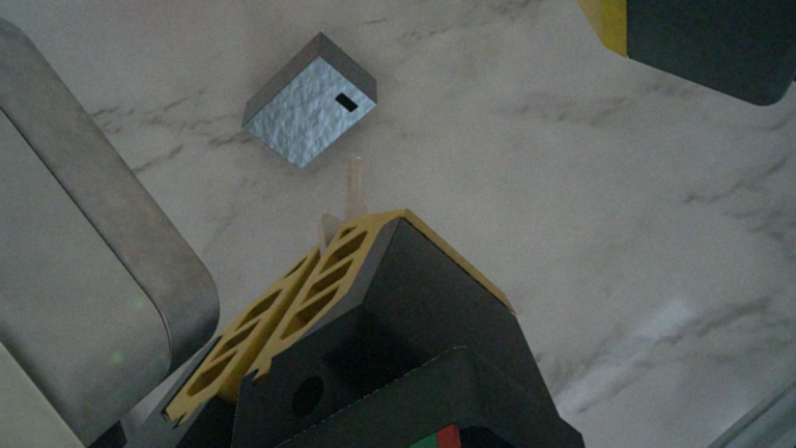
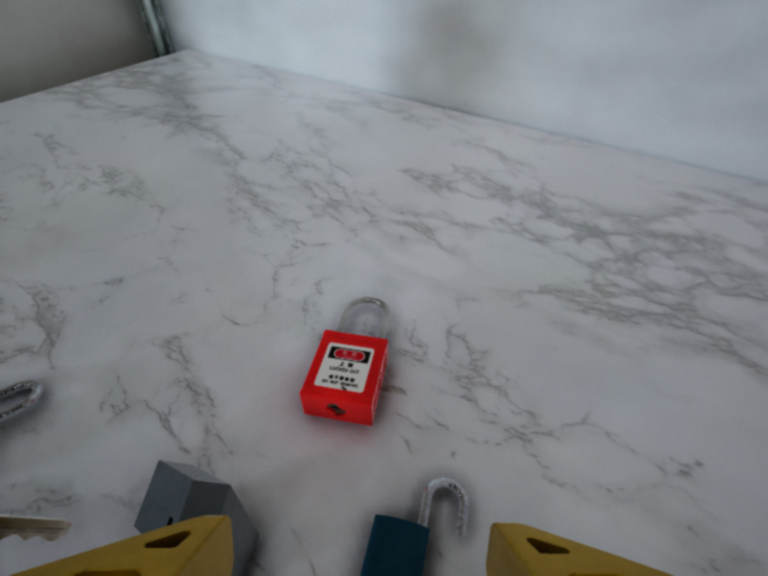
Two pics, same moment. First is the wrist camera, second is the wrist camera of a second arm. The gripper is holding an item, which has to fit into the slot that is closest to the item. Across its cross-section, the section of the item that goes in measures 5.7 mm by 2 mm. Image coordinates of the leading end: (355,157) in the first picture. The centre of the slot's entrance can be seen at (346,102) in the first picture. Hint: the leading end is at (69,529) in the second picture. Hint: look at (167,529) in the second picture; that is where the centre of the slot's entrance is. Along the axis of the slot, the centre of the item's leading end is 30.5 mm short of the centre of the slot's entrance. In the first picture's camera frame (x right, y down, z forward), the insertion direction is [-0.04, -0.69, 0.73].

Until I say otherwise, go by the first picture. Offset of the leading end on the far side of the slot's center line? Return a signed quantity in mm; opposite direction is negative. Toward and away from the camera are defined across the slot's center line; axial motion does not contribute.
-3
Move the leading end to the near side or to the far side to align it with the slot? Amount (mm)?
Far side, 3 mm
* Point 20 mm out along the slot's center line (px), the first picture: (345,141)
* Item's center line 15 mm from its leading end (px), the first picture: (356,192)
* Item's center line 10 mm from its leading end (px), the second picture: (28,527)
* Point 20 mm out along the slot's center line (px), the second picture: (104,525)
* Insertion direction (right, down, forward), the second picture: [0.68, 0.39, 0.62]
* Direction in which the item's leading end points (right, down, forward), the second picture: [0.67, 0.39, 0.63]
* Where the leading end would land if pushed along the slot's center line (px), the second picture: (171,534)
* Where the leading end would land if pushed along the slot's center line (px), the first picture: (356,95)
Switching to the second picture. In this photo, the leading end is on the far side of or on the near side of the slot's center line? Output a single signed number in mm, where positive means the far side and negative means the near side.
-4
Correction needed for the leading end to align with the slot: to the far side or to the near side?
Far side
